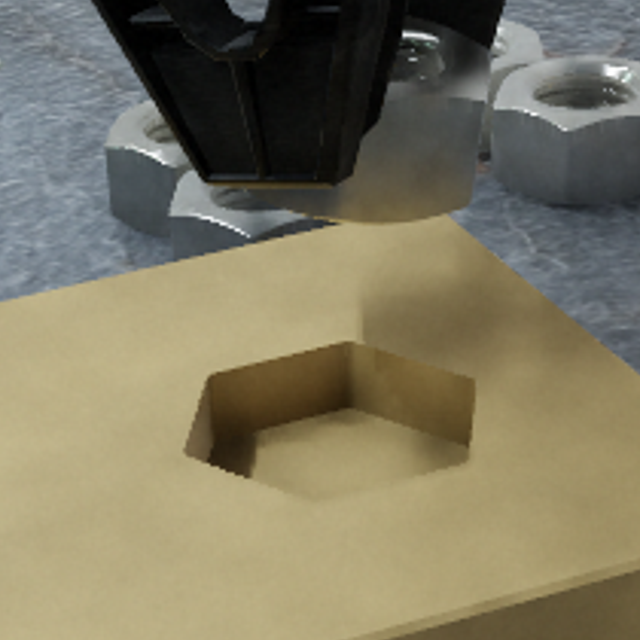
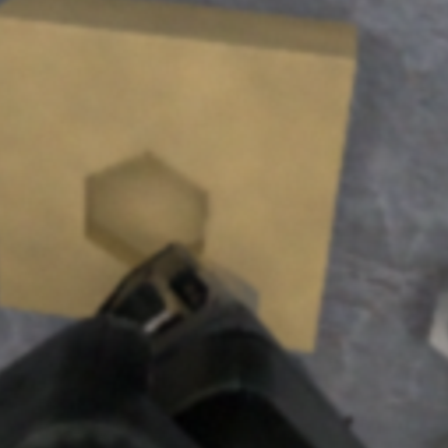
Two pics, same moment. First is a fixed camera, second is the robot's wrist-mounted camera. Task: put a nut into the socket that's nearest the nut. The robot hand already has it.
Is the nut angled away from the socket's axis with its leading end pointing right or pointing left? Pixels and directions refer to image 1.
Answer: left
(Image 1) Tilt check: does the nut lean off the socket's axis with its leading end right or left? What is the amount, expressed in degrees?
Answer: left, 7.7°
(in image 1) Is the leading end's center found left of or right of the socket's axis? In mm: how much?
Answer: right, 2.6 mm
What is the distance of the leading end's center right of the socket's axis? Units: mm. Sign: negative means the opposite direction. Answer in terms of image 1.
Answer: 2.6
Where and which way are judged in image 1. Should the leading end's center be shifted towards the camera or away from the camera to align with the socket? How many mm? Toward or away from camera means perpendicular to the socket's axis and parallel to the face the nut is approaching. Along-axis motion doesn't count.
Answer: towards, 18.1 mm
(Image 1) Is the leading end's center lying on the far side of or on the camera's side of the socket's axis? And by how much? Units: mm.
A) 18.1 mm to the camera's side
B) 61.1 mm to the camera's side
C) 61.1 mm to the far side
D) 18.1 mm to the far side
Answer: D
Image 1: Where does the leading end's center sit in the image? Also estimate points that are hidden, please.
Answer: (351, 177)
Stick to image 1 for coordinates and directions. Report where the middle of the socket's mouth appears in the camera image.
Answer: (332, 416)
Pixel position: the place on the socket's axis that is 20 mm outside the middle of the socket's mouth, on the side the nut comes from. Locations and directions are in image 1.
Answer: (324, 222)
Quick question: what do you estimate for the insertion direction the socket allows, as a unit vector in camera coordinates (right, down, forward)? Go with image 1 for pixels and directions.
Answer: [0.09, 0.83, 0.56]
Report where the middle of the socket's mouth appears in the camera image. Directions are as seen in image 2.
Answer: (144, 215)
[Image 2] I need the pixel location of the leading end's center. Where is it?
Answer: (201, 304)
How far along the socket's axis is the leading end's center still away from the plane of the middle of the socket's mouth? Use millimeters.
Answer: 16.3 mm
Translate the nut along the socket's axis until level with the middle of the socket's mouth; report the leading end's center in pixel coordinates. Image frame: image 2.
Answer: (213, 262)
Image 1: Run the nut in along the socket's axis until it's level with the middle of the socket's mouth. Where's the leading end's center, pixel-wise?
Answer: (356, 327)
